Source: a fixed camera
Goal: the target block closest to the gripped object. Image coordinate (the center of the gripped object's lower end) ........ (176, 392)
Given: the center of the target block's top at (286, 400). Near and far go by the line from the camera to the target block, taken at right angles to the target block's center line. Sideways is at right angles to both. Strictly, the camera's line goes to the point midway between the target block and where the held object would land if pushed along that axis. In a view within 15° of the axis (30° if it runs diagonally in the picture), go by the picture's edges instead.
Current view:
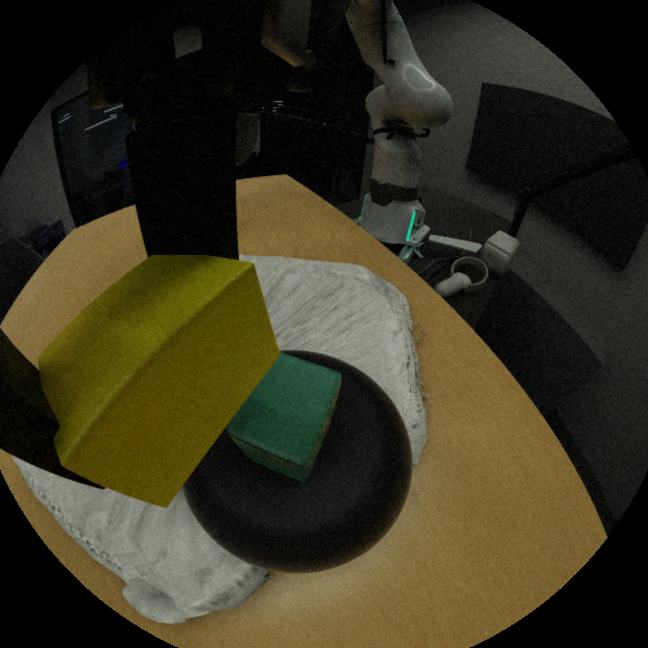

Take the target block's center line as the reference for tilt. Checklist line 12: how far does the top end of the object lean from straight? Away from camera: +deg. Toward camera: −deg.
6°
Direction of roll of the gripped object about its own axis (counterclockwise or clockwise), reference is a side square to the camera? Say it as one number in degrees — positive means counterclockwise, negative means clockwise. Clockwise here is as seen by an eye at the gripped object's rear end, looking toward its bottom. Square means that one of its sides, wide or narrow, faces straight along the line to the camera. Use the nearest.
+6
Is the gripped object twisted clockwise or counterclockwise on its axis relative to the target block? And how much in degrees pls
clockwise, 7°
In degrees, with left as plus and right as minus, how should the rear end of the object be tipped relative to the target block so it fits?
-5°
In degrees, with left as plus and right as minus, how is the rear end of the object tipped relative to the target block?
+5°
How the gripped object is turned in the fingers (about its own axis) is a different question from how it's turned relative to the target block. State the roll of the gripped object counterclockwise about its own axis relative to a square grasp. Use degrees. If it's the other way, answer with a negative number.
-8
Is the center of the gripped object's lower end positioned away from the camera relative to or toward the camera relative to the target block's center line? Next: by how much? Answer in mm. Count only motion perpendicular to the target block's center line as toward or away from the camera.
toward, 5.1 mm
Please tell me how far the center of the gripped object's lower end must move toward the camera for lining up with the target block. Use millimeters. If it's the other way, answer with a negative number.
-5.1
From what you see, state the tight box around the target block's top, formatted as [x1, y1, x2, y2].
[223, 347, 343, 466]
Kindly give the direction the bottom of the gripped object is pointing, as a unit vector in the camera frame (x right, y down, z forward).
[0.07, 0.72, 0.69]
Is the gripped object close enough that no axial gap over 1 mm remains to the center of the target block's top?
no
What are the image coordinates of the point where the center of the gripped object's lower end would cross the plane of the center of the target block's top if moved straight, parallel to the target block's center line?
(223, 444)
